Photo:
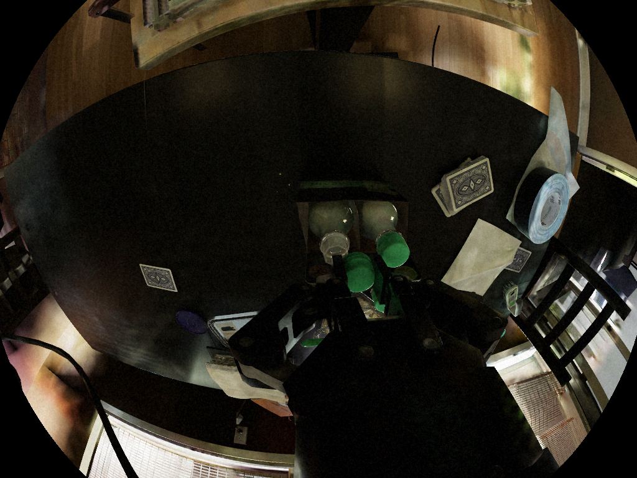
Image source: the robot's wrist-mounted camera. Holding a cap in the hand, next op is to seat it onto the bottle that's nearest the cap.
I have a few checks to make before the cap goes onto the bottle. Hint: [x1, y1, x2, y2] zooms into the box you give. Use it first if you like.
[290, 200, 390, 300]
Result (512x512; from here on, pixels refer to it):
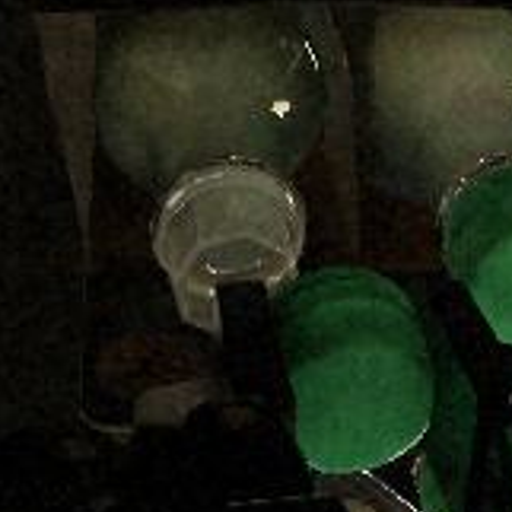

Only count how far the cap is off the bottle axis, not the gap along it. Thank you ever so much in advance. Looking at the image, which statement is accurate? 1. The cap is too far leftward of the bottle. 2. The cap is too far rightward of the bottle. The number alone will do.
2

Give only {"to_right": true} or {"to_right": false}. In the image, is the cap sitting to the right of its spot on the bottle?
{"to_right": true}

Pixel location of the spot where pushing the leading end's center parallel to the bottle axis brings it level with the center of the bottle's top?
(324, 295)

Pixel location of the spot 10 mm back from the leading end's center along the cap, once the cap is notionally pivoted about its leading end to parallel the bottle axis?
(344, 375)

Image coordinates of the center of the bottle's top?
(236, 286)

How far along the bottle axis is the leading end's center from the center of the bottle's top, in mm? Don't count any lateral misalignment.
10 mm

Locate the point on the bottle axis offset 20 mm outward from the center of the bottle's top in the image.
(247, 364)

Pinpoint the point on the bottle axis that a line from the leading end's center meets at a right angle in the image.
(242, 324)

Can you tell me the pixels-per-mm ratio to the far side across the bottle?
5.2

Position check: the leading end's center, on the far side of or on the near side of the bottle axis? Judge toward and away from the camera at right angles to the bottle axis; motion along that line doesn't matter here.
far side

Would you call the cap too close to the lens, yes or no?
No

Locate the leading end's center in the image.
(334, 334)

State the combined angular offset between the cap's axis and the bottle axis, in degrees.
0

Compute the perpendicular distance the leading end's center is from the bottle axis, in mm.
14
